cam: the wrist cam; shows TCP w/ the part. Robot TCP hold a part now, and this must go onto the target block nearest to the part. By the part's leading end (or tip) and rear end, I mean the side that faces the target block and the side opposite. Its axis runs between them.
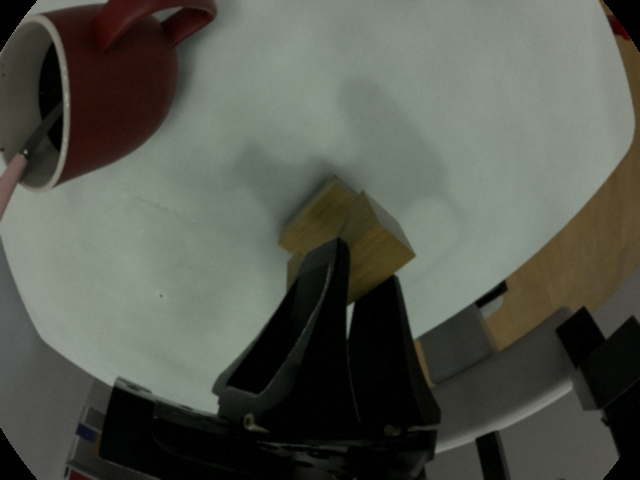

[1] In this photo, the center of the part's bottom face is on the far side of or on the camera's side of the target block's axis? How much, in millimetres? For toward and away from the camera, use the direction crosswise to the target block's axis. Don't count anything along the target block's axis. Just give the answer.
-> 6.2 mm to the camera's side

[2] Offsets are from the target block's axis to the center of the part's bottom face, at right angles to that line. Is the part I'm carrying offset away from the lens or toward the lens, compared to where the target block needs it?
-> It's offset toward the lens.

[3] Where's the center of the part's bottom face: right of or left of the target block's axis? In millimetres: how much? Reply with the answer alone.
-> 11.0 mm right

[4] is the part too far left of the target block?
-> no

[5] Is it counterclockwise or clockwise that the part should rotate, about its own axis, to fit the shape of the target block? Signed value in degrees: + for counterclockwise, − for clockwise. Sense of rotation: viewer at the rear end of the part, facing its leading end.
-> 1.2

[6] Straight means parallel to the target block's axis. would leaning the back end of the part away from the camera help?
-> no

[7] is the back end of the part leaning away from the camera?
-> yes
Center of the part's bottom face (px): (341, 242)
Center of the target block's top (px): (321, 228)
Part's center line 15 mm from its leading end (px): (345, 261)
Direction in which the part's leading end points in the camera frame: [-0.08, -0.61, 0.79]
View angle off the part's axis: 39.6°
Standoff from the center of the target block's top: 24.8 mm
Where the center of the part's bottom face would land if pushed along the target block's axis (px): (338, 218)
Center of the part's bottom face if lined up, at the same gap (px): (321, 253)
